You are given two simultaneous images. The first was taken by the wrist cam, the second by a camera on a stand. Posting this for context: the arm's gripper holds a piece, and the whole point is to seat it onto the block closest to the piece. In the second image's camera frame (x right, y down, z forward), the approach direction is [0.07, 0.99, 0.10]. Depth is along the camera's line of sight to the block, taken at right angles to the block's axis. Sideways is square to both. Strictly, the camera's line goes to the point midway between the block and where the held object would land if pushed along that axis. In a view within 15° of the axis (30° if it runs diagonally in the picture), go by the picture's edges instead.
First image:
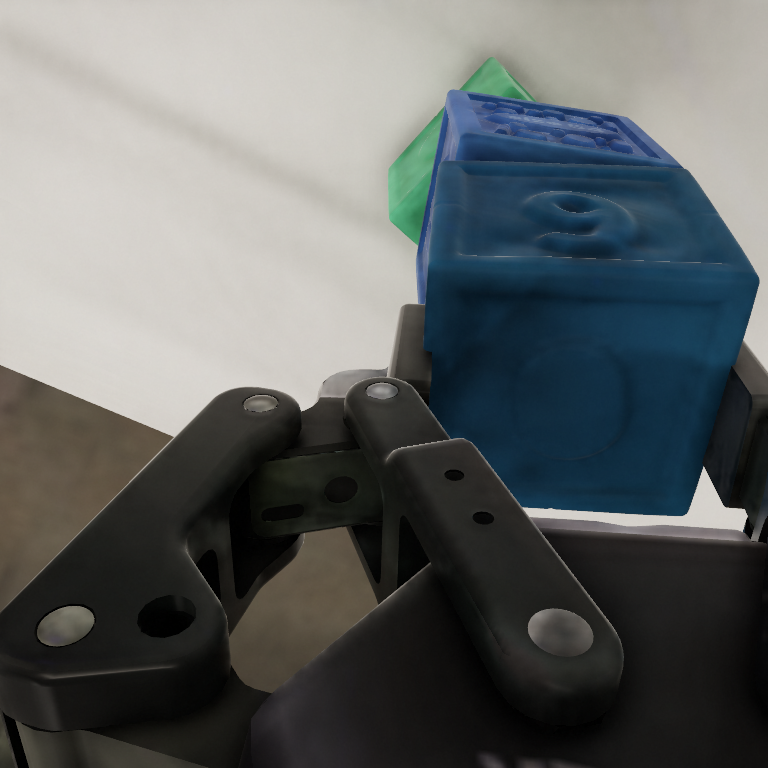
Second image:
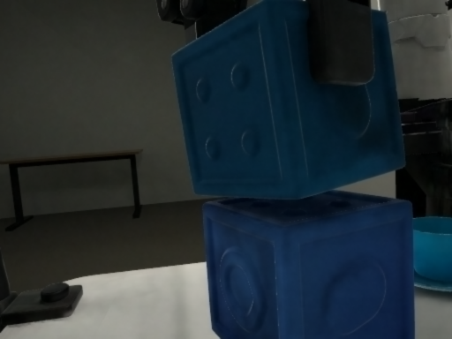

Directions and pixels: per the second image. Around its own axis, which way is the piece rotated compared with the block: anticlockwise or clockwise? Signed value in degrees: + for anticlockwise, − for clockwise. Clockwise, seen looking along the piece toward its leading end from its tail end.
8.1
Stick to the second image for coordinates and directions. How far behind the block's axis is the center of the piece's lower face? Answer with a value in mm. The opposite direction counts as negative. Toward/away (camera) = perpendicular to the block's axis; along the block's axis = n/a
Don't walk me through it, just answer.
0.1
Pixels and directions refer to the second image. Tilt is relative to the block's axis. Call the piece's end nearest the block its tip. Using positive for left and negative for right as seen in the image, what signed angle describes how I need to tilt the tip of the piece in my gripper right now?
5.1°
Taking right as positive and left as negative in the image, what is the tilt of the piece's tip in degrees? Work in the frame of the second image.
5.1°
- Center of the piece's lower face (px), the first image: [547, 273]
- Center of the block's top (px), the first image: [546, 260]
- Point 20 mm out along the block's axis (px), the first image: [560, 294]
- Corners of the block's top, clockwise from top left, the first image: [460, 132], [690, 169], [619, 369], [418, 340]
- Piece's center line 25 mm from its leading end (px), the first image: [557, 325]
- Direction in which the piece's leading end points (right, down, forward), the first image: [0.09, -0.56, 0.82]
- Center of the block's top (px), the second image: [298, 200]
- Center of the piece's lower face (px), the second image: [295, 182]
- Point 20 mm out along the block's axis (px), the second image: [295, 145]
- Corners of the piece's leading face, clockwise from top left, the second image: [192, 196], [293, 172], [408, 167], [298, 201]
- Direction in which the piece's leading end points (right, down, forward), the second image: [0.16, 0.99, 0.07]
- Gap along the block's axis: 6.6 mm
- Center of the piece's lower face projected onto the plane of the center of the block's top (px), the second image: [296, 200]
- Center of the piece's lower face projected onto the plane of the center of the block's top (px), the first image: [543, 262]
